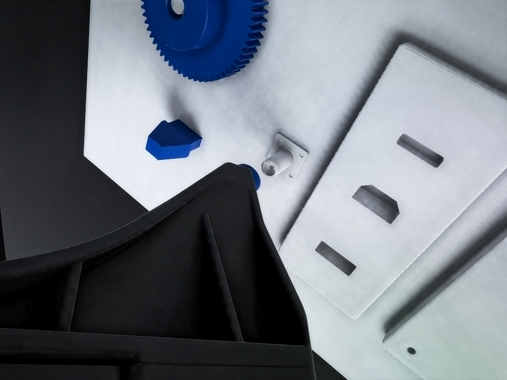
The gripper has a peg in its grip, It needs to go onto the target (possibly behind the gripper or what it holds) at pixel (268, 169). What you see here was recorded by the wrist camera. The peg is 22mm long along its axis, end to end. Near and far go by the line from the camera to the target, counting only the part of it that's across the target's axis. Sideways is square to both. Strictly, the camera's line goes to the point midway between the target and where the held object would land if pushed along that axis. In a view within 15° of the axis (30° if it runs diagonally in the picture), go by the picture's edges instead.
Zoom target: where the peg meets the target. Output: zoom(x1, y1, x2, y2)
zoom(220, 120, 320, 220)
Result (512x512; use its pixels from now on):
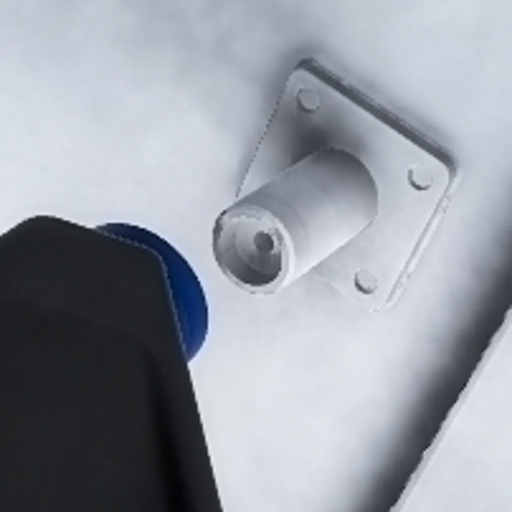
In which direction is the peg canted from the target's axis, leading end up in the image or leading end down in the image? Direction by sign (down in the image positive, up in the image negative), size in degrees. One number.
-5
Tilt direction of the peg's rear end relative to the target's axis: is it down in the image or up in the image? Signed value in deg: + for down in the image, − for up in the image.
5
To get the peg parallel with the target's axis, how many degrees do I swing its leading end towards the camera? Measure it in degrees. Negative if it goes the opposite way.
1
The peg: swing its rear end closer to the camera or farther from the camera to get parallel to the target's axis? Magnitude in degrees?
1 degree farther
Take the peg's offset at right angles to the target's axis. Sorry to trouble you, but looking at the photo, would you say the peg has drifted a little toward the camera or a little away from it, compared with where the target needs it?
away
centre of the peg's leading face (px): (138, 296)
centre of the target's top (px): (250, 251)
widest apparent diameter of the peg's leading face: 165 px
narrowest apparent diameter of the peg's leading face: 122 px
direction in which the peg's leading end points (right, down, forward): [0.49, -0.46, 0.74]
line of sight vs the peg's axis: 42 degrees
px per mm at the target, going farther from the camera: 9.2
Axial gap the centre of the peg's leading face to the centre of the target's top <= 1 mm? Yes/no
no
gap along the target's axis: 5.0 mm
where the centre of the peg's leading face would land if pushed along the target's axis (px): (170, 274)
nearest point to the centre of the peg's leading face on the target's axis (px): (218, 273)
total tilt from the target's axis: 5 degrees
